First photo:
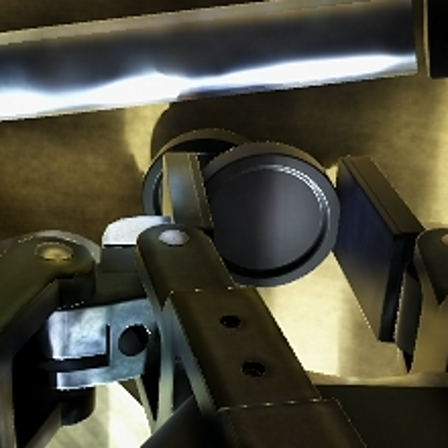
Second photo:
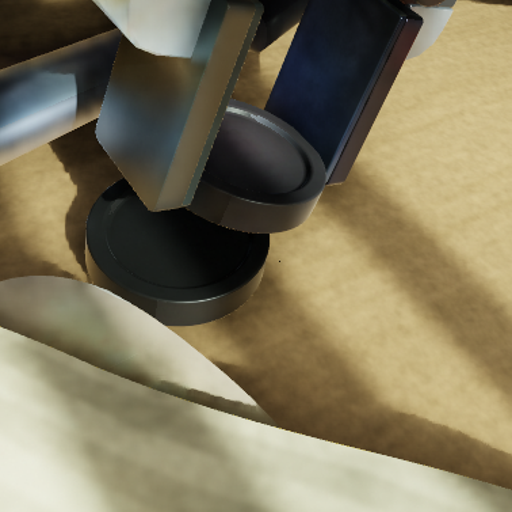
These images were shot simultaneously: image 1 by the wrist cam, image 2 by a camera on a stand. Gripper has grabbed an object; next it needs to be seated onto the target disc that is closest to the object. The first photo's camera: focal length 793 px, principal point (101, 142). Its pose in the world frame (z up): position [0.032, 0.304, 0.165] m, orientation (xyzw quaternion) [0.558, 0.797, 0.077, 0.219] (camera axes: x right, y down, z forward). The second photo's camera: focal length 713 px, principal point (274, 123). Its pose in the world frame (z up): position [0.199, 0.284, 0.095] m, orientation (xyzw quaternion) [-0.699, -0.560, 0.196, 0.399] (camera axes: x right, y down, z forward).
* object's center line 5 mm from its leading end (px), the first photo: (263, 220)

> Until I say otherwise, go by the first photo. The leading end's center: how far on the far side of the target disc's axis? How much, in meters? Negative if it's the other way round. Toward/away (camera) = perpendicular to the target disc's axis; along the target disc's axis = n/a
-0.0049

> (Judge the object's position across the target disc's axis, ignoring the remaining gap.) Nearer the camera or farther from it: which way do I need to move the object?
Farther from it.
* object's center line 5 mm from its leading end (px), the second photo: (241, 151)

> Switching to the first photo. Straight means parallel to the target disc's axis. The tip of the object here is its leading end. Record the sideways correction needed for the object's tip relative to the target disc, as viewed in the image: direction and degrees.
Right, 14°

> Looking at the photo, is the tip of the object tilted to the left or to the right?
To the left.
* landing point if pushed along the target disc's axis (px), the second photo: (227, 196)
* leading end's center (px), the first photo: (260, 209)
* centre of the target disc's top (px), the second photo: (180, 227)
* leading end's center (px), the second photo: (231, 173)
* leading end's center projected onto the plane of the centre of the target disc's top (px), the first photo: (262, 197)
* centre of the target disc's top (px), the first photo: (209, 204)

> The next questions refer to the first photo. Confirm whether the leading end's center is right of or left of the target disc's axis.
right

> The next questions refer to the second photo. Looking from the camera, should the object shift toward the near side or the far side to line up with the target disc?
Near side

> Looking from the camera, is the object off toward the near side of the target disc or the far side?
Far side
